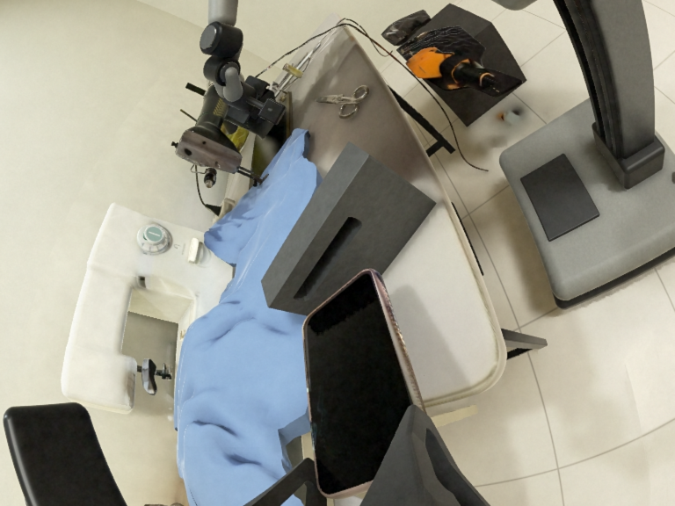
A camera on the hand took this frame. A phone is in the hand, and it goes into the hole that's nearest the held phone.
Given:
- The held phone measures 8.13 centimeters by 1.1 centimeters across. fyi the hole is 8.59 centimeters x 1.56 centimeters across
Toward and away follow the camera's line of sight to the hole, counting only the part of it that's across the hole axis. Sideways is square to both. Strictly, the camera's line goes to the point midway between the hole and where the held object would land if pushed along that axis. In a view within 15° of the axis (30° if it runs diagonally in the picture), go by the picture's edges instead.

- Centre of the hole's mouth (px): (326, 262)
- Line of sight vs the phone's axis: 42°
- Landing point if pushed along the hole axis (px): (331, 283)
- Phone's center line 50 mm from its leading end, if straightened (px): (363, 342)
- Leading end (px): (338, 295)

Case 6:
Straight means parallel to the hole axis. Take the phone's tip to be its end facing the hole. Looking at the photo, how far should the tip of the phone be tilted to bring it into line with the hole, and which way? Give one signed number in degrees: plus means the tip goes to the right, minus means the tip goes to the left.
-12°

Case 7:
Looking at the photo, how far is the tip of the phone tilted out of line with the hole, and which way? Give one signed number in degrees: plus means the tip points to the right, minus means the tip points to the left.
12°
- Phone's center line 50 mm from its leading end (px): (346, 342)
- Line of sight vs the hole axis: 43°

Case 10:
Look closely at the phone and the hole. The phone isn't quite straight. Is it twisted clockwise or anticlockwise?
clockwise

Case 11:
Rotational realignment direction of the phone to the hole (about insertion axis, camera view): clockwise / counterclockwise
counterclockwise

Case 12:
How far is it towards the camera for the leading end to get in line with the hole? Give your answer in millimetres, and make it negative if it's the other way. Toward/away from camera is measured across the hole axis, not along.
23.5

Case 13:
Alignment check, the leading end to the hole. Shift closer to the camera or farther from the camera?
Closer

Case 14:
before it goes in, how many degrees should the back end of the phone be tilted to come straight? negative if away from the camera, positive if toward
-9°

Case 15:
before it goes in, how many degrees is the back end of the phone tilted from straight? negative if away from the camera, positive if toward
+9°
